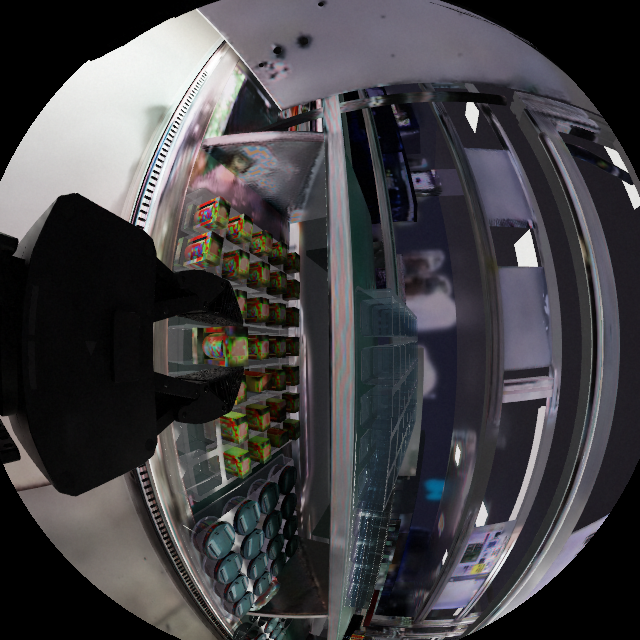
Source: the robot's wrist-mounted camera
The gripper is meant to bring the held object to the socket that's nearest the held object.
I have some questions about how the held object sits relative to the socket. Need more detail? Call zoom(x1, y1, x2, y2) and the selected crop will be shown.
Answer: zoom(130, 290, 270, 430)
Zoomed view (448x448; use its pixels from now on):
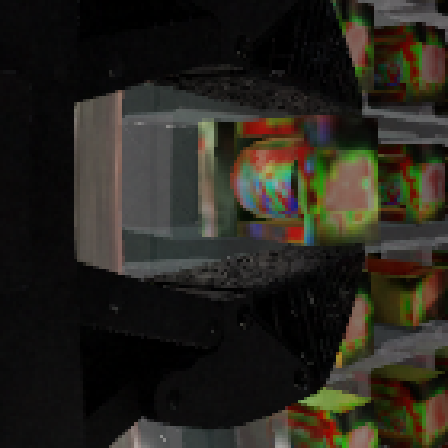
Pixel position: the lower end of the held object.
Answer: (241,177)
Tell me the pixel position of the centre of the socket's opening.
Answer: (220,176)
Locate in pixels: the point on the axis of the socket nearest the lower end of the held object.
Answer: (253,177)
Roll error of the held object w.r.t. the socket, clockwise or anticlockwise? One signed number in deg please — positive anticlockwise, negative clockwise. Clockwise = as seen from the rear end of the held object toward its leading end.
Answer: 1.6
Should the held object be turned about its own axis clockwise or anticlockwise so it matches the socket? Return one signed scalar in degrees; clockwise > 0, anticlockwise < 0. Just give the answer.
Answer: 1.6
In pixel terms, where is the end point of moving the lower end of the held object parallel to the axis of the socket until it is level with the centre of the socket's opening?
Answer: (209,176)
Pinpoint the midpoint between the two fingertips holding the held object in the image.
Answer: (348,180)
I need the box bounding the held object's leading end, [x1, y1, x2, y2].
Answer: [197, 132, 283, 223]
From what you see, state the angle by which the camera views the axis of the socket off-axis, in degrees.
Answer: 40.8°
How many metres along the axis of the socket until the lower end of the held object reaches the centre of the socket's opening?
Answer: 0.016 m
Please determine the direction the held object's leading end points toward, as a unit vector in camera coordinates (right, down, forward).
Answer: [-0.86, 0.06, 0.51]
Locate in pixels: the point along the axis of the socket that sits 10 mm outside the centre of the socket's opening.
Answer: (240,177)
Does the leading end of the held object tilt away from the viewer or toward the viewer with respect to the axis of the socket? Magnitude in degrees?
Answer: away, 10.8°
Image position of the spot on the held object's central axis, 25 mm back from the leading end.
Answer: (288,179)
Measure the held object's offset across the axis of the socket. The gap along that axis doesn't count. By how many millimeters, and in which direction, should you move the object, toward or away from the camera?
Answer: 5 mm away from the camera
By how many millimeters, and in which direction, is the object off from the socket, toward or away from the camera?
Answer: 5 mm toward the camera
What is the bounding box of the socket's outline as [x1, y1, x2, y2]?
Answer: [171, 106, 265, 242]
